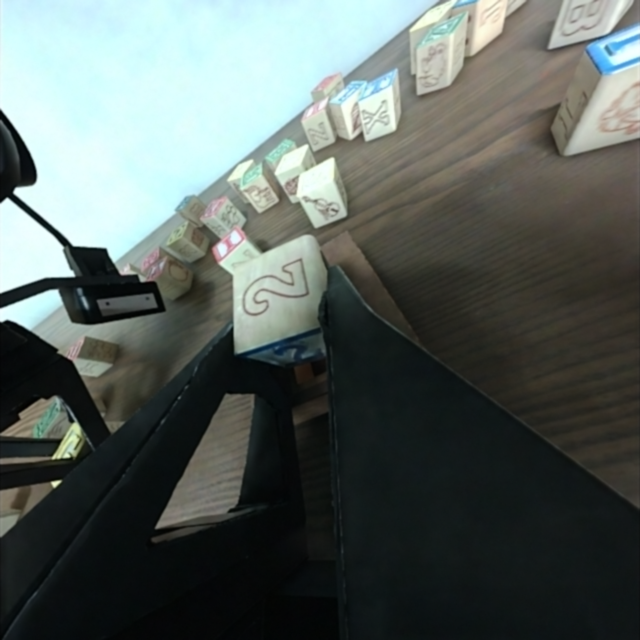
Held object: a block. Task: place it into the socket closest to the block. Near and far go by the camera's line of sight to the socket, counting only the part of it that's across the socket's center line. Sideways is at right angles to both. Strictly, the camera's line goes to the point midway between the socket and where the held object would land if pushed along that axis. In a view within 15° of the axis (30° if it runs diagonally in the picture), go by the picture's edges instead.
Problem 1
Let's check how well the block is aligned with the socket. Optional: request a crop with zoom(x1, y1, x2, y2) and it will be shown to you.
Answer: zoom(230, 250, 430, 450)
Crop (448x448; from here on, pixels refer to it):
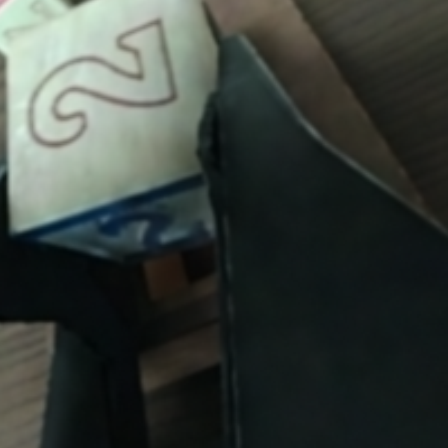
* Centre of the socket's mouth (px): [204, 185]
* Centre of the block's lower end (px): [183, 167]
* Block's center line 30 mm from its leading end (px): [96, 90]
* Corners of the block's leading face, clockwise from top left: [107, 123], [238, 74], [281, 224], [124, 268]
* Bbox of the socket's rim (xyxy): [120, 84, 319, 302]
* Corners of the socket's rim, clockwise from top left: [120, 156], [251, 84], [319, 225], [151, 302]
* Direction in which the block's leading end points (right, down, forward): [0.33, 0.34, 0.88]
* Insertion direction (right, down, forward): [0.43, 0.42, 0.80]
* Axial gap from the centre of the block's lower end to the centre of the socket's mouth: 3 mm
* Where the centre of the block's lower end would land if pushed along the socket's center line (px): [191, 174]
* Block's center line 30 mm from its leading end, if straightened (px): [78, 74]

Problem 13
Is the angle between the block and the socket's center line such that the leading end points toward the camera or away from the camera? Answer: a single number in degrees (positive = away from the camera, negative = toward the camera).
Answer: 9

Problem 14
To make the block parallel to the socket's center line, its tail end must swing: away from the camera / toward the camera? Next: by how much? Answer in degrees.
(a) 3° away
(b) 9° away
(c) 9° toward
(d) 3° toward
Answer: b

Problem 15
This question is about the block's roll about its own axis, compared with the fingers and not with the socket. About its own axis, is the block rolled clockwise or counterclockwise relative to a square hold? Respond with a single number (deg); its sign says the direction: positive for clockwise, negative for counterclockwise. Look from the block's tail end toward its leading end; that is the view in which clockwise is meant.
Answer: 0

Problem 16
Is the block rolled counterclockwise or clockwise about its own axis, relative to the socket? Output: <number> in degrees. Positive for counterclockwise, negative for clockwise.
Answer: -8

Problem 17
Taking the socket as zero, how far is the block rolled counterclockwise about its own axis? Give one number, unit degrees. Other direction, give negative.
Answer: -8

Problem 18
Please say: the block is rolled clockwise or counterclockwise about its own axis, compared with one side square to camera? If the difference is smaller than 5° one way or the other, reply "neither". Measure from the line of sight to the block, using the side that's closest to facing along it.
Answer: Clockwise

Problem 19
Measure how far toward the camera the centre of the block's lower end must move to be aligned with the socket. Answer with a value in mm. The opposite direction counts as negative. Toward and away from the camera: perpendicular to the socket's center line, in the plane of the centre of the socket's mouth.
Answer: 4

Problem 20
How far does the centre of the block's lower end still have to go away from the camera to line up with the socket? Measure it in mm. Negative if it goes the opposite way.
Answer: -4
